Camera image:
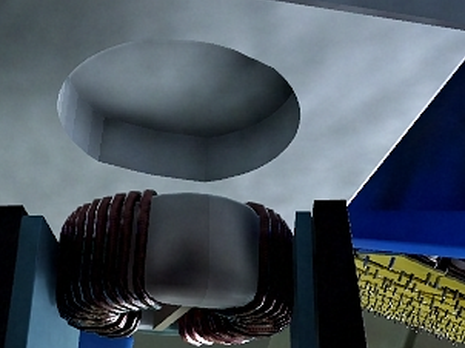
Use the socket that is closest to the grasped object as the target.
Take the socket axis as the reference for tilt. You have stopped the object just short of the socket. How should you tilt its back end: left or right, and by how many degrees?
Left, 2°
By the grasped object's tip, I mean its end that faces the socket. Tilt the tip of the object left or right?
Right
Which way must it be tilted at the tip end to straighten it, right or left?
right
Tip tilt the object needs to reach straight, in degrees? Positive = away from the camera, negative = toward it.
+8°
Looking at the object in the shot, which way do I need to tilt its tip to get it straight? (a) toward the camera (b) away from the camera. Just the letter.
b
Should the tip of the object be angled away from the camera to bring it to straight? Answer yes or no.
yes
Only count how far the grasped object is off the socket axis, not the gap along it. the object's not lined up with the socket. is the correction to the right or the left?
to the left
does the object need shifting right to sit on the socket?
no
